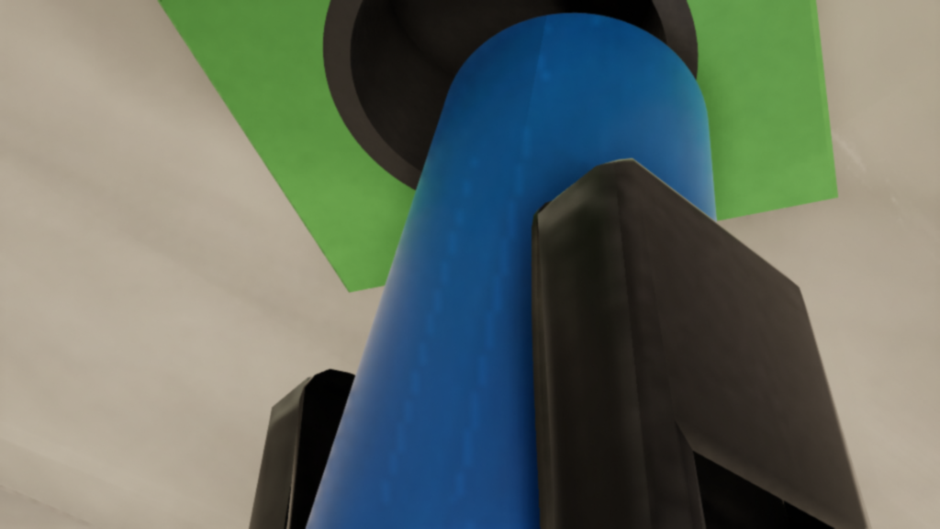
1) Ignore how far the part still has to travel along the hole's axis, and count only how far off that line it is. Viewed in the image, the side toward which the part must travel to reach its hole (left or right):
Left

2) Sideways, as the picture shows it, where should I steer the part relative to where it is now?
Further left

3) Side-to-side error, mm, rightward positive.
7.9 mm

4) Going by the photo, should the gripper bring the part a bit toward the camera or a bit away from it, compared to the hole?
A bit toward the camera, 5.5 mm.

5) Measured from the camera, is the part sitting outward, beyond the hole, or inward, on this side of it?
Outward

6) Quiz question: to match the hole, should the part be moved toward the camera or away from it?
Toward it

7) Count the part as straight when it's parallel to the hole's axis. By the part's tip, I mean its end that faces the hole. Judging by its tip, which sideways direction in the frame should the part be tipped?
Left

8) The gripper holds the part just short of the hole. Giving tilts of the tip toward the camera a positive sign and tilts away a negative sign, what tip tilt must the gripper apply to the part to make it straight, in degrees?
+2.5°

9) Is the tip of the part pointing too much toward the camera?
No
